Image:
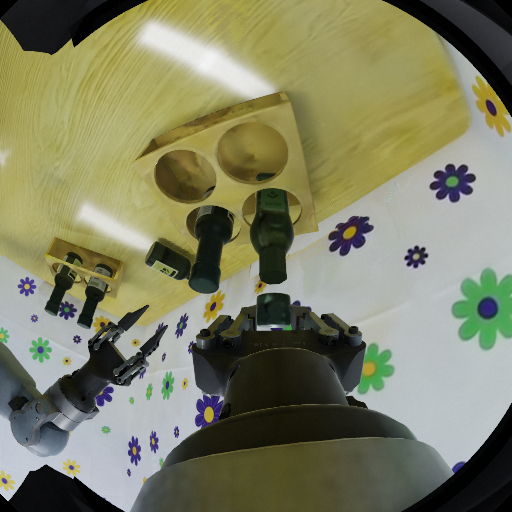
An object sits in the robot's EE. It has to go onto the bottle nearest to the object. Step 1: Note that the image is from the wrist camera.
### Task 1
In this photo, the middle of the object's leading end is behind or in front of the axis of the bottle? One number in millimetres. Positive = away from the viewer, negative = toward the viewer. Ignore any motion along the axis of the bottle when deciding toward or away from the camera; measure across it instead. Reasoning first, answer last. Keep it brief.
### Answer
Leading end at (273, 295), bottle at (273, 277)
Gap along the axis ≈ 10.8 mm
Pushed straight on, it lands at (273, 286)
Its miss has a component of 8.9 px away from the viewer
Scale that way ≈ 0.58 px/mm
Offset = 8.9 / 0.58 = 15.3 mm
Answer: 15.3
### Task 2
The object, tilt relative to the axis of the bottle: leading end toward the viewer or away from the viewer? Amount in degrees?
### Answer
15 degrees toward
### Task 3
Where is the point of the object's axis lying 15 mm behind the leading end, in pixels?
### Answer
(273, 311)
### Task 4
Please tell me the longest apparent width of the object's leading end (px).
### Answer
33
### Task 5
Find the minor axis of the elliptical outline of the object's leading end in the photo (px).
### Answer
8
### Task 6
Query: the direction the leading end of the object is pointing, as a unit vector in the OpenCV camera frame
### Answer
[0.01, -0.92, 0.40]
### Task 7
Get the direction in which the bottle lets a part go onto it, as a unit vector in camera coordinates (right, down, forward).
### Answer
[0.02, -0.78, 0.63]
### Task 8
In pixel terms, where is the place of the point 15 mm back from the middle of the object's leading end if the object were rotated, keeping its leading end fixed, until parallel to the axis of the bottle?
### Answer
(273, 310)
